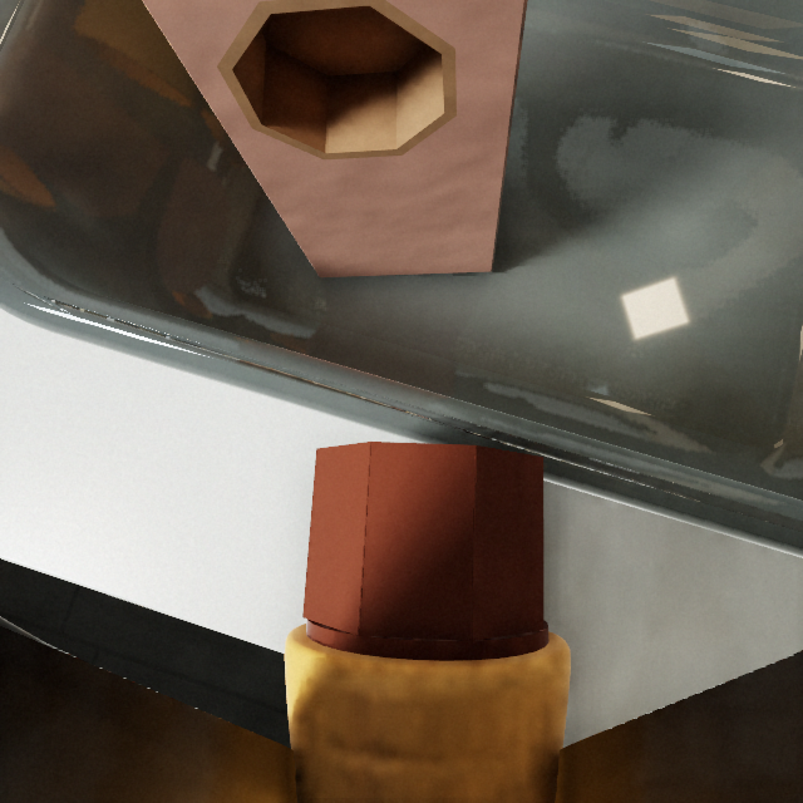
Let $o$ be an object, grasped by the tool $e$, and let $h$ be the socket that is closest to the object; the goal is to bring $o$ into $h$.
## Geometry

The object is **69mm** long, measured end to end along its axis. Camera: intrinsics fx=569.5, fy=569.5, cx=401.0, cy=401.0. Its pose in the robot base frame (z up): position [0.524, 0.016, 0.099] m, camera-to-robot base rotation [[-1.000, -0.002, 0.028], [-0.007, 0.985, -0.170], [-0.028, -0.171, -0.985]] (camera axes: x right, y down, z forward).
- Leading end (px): (430, 455)
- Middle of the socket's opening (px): (343, 92)
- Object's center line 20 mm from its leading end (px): (427, 605)
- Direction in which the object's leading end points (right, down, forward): [0.02, -0.98, 0.21]
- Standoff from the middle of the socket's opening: 0.0574 m
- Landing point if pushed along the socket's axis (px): (429, 89)
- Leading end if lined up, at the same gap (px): (334, 454)

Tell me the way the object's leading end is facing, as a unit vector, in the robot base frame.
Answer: [-0.02, -1.00, -0.04]

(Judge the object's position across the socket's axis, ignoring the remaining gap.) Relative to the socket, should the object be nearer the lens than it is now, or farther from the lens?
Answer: Farther

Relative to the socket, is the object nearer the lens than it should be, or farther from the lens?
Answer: Nearer

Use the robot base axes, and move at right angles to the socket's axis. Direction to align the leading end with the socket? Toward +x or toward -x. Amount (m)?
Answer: 0.0135 m +x

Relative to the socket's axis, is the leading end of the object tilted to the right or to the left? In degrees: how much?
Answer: 1° right

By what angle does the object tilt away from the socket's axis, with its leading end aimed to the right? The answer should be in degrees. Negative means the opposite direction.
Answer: 1

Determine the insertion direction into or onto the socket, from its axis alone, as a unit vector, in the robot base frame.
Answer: [0.00, -1.00, 0.00]

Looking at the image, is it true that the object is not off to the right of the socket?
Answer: No

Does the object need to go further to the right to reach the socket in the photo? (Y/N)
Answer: N
